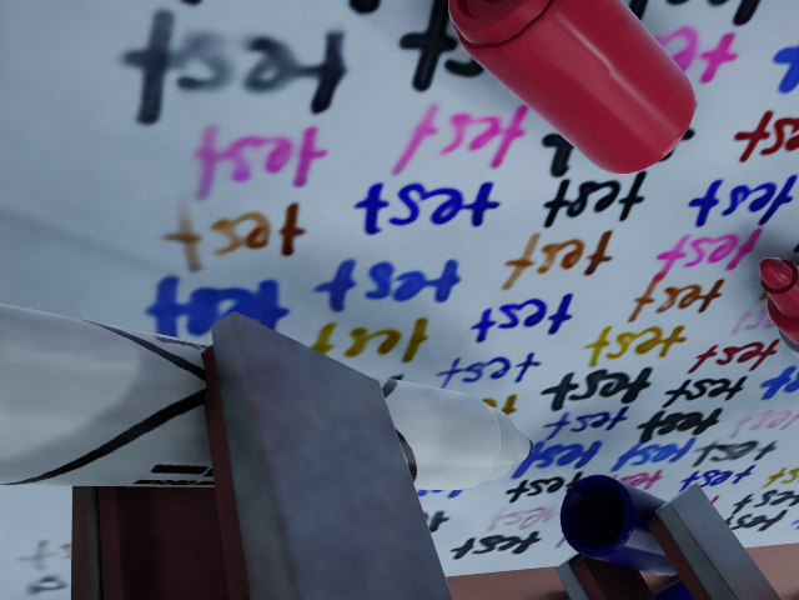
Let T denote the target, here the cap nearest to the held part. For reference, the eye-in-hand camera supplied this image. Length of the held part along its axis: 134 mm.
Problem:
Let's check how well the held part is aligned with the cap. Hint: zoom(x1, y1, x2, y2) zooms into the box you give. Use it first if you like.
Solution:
zoom(340, 300, 630, 590)
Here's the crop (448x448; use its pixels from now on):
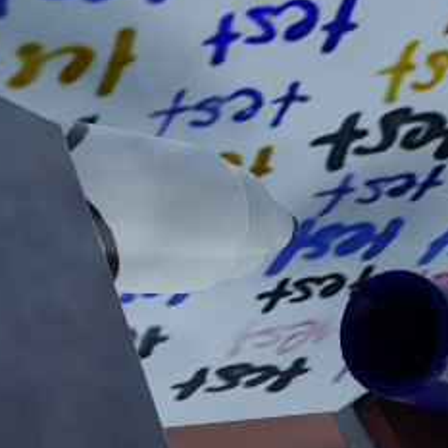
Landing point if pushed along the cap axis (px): (383, 265)
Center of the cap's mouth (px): (392, 331)
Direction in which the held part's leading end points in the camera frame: [0.55, 0.17, 0.82]
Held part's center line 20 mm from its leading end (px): (215, 220)
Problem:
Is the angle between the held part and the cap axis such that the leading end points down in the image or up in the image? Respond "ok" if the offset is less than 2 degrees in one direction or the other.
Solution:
Up
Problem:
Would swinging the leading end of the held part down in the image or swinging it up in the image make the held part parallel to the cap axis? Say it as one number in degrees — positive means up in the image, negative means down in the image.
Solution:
-7
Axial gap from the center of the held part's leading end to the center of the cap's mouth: 21.4 mm
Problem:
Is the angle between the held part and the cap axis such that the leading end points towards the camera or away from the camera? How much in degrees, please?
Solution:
10 degrees away
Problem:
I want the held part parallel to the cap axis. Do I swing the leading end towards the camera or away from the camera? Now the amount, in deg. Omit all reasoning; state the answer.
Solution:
10 degrees towards
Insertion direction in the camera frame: [0.64, 0.33, 0.69]
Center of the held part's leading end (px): (294, 228)
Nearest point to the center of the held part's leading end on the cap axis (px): (302, 300)
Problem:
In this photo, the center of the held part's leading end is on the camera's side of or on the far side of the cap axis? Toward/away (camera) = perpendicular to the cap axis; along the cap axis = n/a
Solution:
Far side
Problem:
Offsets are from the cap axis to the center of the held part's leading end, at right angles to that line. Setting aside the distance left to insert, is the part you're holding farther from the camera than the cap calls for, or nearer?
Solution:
Farther
